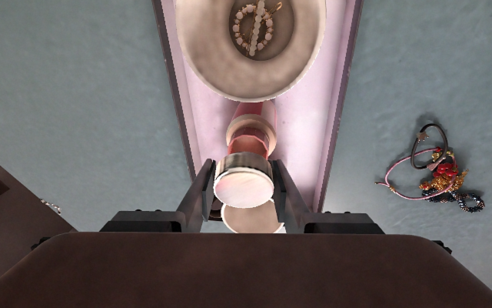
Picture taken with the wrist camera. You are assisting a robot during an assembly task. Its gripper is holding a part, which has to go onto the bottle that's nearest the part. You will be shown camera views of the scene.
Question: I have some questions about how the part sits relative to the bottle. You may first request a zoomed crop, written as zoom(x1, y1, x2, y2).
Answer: zoom(190, 110, 290, 210)
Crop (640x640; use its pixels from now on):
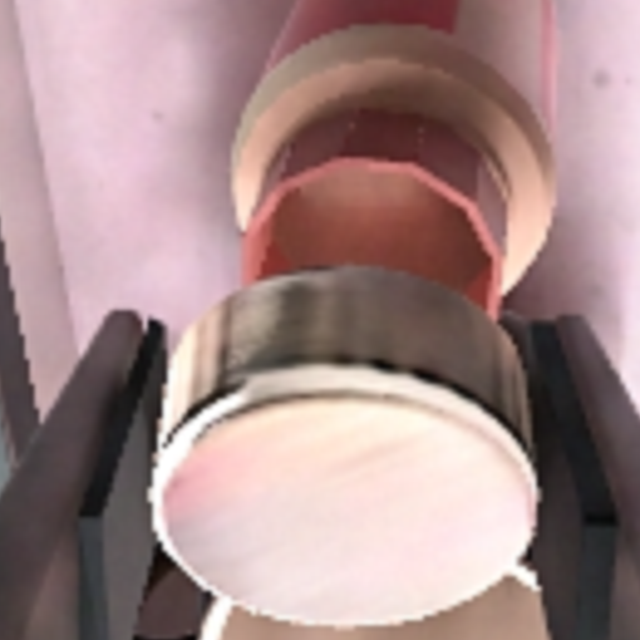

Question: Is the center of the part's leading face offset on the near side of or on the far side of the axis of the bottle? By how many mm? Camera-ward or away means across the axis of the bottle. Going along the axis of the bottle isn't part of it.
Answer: 0 mm

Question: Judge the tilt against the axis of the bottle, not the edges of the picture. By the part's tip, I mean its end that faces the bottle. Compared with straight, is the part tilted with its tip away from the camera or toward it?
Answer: It's tilted with its tip toward the camera.

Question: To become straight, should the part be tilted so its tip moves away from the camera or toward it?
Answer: It should be tilted so its tip moves away from the camera.

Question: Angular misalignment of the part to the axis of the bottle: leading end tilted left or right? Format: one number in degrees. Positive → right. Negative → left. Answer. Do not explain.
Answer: -8.7

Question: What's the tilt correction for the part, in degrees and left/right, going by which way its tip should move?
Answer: 8.7° right
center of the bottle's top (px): [370, 277]
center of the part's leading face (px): [347, 389]
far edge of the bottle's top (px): [346, 382]
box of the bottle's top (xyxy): [242, 158, 503, 385]
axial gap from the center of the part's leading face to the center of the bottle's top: 26 mm
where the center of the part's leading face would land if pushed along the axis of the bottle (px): [372, 274]
